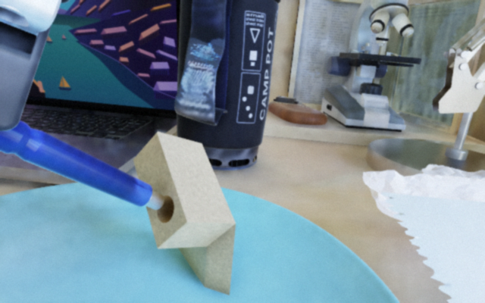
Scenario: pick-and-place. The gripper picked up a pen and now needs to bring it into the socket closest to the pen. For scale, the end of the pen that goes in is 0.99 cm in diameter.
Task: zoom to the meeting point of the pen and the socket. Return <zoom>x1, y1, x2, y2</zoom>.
<zoom>80, 150, 190, 260</zoom>
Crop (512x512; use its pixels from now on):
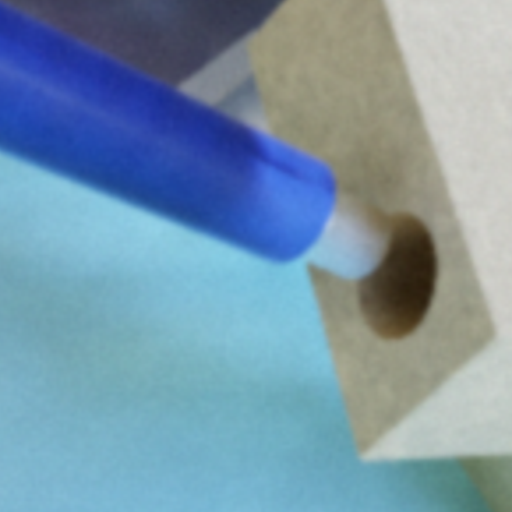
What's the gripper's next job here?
Tilt the pen's back end 15° toward the bottom of the picture and 5° to the far side, pivoting on its leading end. Shift the pen 3 mm toward the bottom of the picture and 2 mm to the near side. Then push it straight in.
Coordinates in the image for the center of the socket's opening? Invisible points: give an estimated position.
[396, 275]
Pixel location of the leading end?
[369, 246]
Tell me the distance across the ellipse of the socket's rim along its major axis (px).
129 px
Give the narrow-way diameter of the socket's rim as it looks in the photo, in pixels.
78 px
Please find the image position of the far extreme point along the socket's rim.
[357, 272]
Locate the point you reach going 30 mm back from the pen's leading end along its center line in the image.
[94, 124]
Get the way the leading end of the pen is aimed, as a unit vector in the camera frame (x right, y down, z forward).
[0.53, 0.43, 0.73]
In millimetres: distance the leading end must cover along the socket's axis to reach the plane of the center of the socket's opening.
2 mm
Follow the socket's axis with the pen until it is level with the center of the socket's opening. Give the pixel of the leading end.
[387, 247]
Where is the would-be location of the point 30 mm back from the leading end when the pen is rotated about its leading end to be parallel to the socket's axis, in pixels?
[50, 221]
